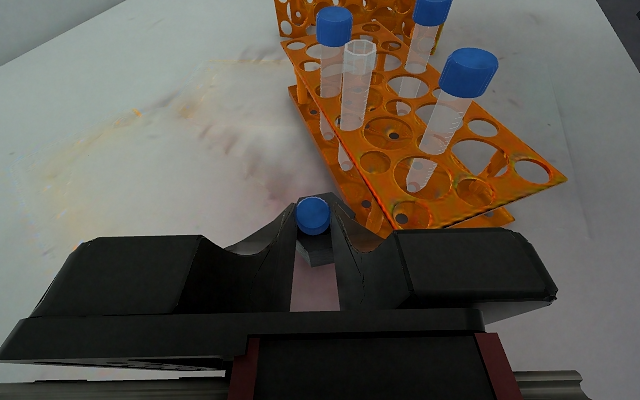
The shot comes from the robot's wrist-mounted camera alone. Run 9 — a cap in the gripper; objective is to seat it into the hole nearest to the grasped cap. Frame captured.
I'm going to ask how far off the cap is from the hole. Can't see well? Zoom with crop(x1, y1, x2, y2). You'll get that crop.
crop(270, 170, 370, 270)
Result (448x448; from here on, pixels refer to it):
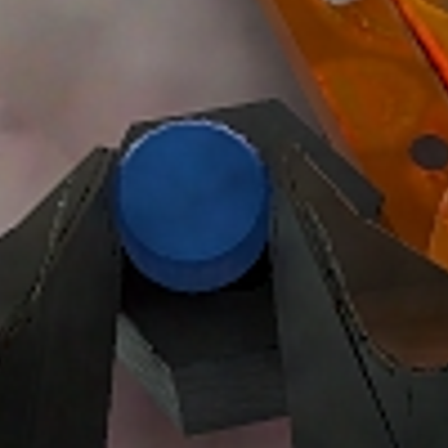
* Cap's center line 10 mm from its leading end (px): (191, 196)
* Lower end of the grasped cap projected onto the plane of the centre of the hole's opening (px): (195, 225)
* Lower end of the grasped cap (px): (194, 216)
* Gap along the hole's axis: 3 mm
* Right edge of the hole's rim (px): (305, 213)
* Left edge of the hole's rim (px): (150, 230)

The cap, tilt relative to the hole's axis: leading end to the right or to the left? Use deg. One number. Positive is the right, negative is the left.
-0.4
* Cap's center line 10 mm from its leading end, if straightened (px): (189, 180)

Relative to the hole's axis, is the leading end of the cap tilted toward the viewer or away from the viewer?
Away

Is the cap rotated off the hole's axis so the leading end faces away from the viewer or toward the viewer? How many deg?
13.3° away
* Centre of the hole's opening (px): (227, 221)
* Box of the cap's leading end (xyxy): [118, 145, 270, 291]
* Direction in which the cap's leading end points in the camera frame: [0.01, 0.34, 0.94]
